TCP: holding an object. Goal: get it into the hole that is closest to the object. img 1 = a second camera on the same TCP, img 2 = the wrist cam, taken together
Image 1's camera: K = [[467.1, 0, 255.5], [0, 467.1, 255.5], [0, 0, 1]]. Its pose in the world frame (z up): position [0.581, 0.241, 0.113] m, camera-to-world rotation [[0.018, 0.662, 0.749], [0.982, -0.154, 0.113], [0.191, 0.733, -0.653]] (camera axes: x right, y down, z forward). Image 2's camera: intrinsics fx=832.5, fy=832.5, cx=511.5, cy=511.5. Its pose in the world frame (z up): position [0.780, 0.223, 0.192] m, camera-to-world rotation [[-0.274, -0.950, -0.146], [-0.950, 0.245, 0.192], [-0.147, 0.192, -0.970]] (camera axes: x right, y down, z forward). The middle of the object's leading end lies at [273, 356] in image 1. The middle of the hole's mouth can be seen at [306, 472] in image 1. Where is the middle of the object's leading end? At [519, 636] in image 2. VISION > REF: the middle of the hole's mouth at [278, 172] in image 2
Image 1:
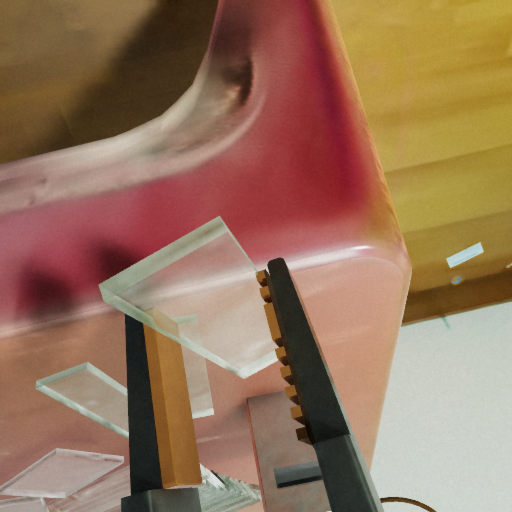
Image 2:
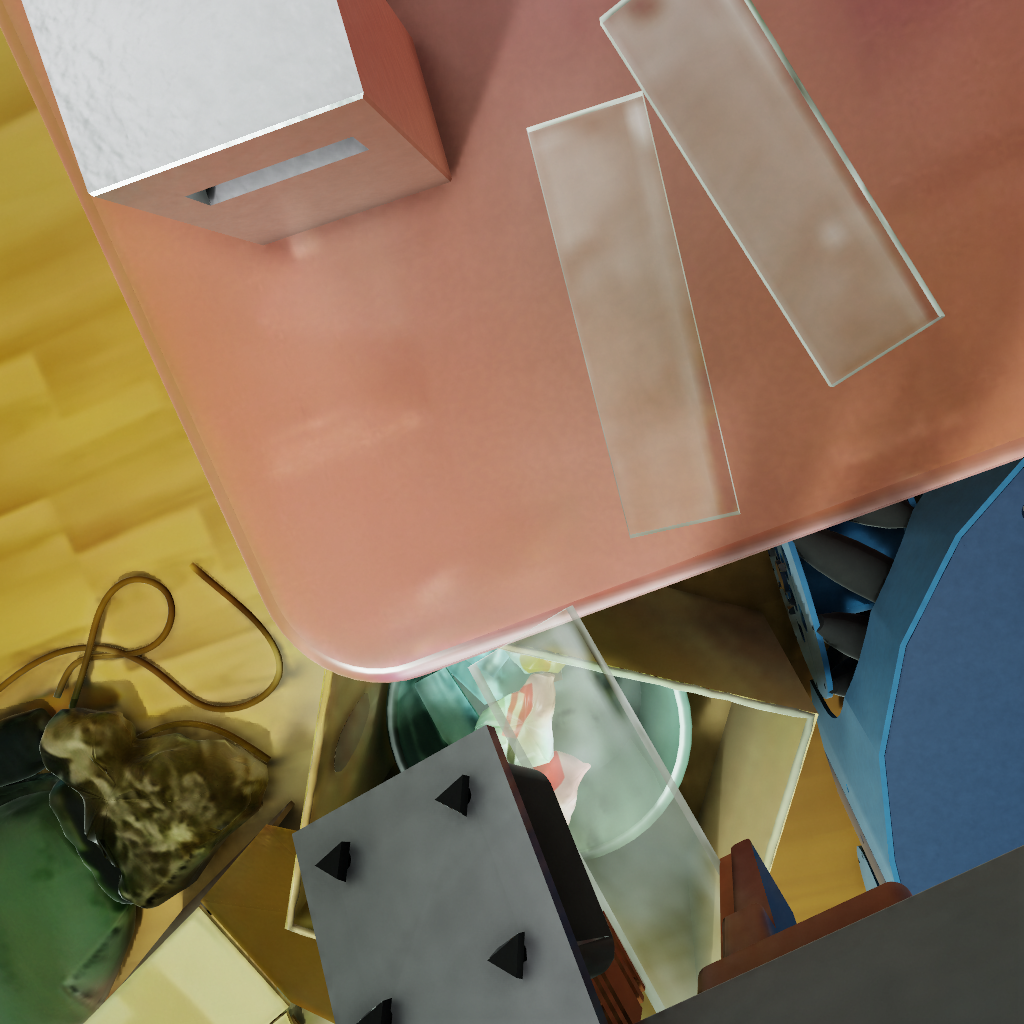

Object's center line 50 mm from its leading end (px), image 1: [230, 320]
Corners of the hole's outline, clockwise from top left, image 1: [273, 469], [334, 457], [339, 476], [277, 488]
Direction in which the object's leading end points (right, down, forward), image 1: [0.26, 0.38, 0.89]
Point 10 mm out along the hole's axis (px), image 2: [295, 229]
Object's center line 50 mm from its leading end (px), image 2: [646, 861]
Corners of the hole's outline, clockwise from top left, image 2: [184, 196], [352, 136], [369, 149], [210, 205]
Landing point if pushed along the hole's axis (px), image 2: [379, 162]
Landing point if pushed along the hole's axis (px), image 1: [271, 450]
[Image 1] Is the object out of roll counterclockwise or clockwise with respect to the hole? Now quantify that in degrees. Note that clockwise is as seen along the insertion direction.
Counterclockwise, 13°
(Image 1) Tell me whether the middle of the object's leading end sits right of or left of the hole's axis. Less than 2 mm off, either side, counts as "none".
Left
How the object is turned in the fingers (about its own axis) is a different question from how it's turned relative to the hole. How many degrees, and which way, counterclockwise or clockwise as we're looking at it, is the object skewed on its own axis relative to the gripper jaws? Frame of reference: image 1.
12 degrees counterclockwise
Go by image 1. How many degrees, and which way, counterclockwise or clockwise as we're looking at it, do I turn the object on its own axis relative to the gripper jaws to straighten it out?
12 degrees clockwise
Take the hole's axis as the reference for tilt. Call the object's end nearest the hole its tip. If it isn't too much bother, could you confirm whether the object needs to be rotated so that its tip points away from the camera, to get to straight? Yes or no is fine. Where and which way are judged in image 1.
No
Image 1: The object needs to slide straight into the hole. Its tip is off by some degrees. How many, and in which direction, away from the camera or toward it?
20 degrees, away from the camera.
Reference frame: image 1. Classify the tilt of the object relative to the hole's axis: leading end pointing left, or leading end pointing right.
Right
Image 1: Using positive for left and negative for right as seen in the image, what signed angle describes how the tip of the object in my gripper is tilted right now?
-11°
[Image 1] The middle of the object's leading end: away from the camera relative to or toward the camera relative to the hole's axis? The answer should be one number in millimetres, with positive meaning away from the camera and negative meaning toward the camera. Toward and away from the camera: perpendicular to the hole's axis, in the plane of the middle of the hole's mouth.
+8.0
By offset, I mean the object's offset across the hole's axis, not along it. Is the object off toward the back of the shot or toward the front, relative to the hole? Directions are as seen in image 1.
Toward the back
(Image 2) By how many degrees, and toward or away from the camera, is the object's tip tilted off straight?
19 degrees, away from the camera.
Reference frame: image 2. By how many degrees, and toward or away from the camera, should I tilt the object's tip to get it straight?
19 degrees, toward the camera.
